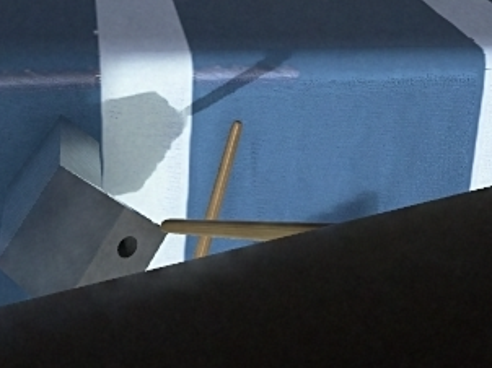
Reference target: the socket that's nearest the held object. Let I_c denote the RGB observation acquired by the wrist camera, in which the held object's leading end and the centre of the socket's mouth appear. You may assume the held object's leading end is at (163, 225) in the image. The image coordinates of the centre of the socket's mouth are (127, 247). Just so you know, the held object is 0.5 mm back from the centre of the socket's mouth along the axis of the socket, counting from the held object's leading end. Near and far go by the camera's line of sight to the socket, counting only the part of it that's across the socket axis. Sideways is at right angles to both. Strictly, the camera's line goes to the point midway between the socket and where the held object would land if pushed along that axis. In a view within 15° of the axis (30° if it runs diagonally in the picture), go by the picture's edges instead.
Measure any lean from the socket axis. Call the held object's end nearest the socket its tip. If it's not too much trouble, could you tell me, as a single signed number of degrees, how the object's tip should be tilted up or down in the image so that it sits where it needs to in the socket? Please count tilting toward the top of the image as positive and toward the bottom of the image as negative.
+15°

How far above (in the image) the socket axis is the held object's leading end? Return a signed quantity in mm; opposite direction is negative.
+10

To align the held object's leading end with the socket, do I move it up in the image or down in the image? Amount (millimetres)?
10 mm down

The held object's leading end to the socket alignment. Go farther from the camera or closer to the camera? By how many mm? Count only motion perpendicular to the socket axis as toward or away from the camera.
6 mm closer

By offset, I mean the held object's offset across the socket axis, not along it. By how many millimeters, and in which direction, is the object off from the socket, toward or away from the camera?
6 mm away from the camera

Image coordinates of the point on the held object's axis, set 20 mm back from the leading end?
(209, 228)

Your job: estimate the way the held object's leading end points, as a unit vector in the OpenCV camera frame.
[-0.70, 0.15, 0.70]

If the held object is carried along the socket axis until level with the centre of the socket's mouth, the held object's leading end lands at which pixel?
(162, 224)
